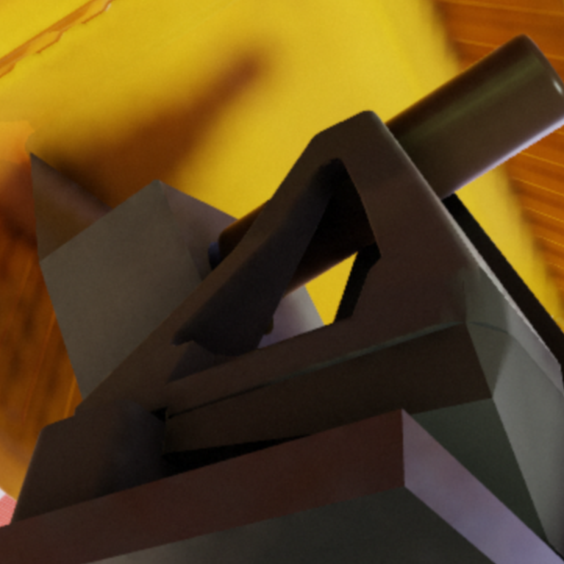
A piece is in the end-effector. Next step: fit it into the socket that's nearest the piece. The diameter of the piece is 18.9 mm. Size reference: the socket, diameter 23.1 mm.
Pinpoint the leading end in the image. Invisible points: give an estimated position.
(243, 269)

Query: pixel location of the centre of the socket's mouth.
(241, 287)

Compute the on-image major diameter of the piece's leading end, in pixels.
89 px

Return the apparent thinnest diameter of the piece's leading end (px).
32 px

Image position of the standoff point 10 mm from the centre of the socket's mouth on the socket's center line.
(278, 262)

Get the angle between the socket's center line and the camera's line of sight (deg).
70.3°

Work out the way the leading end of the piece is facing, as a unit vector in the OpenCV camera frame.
[-0.80, 0.54, 0.27]

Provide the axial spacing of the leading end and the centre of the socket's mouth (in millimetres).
3.2 mm

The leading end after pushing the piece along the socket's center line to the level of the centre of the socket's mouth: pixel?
(231, 277)

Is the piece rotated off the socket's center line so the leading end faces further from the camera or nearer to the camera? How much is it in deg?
further, 2.0°

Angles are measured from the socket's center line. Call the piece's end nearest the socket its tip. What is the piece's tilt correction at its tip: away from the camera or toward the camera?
The tip needs 2.0° toward the camera.

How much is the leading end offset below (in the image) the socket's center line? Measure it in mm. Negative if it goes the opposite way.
-2.9

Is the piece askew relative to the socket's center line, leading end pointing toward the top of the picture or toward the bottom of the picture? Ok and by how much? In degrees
up, 0.6°
